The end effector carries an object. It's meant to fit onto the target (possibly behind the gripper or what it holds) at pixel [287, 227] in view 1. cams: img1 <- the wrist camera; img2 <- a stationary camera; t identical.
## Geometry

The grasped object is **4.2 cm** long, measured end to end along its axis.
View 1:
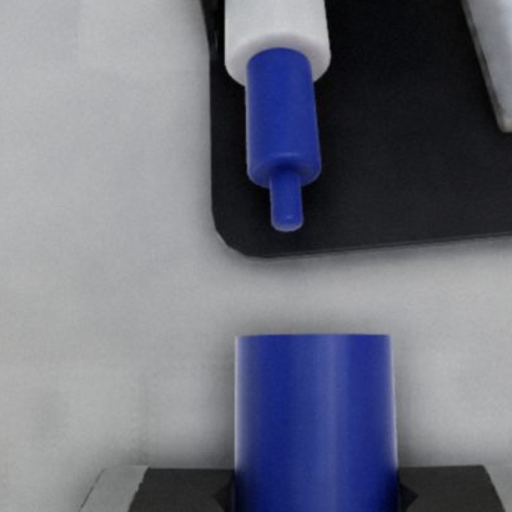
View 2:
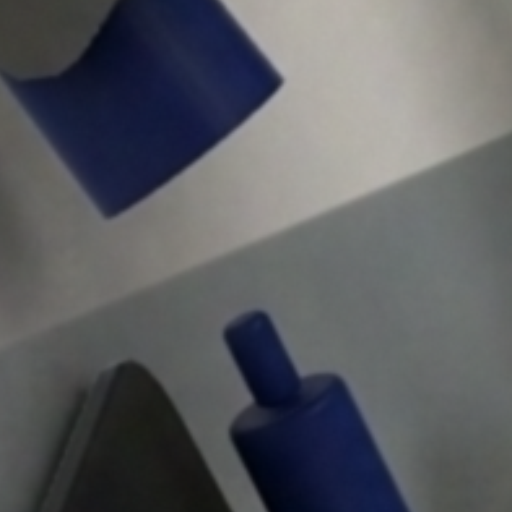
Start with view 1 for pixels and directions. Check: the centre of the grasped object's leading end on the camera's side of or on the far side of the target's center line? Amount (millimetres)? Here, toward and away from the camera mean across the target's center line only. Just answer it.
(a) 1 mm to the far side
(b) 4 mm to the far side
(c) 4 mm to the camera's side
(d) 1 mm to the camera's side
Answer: c
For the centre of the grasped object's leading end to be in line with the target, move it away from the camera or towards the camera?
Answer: away
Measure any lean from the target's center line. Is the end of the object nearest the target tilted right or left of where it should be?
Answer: right
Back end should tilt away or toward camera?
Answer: toward
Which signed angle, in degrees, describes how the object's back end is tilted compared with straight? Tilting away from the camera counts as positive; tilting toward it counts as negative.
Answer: +12°
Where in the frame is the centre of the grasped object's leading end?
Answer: (313, 336)
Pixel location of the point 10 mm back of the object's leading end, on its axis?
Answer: (315, 431)
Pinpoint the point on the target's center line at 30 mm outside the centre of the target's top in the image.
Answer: (307, 483)
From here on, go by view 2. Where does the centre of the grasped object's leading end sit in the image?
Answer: (194, 149)
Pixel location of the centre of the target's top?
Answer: (241, 318)
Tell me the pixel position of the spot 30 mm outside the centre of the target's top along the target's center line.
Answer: (76, 5)
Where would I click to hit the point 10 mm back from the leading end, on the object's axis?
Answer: (119, 53)
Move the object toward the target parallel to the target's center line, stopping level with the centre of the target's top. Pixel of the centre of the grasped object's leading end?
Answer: (278, 309)
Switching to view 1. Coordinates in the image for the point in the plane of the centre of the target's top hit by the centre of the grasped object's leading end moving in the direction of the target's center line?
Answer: (302, 215)
